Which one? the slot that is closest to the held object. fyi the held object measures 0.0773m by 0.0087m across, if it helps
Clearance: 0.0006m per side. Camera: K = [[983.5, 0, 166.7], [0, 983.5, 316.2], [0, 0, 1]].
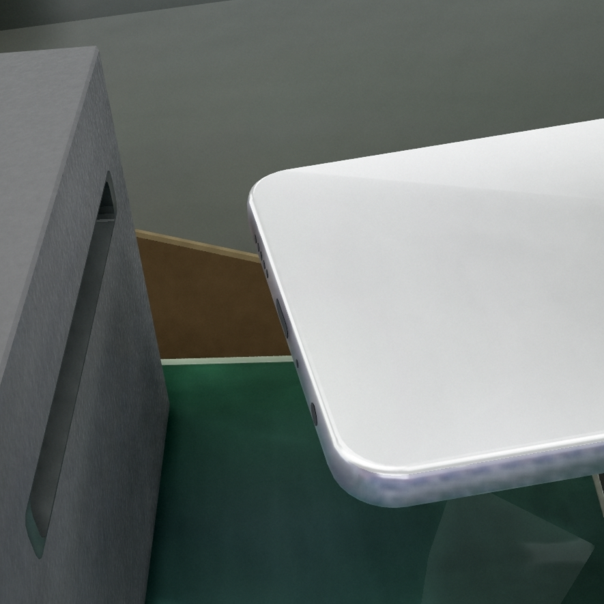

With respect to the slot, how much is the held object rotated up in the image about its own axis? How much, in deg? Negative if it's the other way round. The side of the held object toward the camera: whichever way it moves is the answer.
+2
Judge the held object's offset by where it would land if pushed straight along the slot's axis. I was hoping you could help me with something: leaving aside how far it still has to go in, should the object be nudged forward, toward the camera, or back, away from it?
back
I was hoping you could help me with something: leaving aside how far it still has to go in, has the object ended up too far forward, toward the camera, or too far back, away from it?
forward
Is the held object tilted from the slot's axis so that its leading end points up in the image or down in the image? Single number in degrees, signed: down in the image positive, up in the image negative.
+8
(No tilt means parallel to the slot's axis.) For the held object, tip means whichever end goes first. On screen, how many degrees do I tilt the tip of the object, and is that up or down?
8°, up
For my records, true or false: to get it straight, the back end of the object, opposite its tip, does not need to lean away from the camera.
True
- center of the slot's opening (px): (80, 333)
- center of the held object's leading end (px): (281, 320)
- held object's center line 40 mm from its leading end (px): (518, 280)
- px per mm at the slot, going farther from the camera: 1.5
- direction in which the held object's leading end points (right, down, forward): [-0.99, 0.16, -0.03]
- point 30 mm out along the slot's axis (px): (254, 328)
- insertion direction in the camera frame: [-0.99, 0.03, 0.16]
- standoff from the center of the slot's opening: 34.7 mm
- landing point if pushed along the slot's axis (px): (77, 326)
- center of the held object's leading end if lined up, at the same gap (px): (282, 327)
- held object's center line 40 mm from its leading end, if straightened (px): (535, 312)
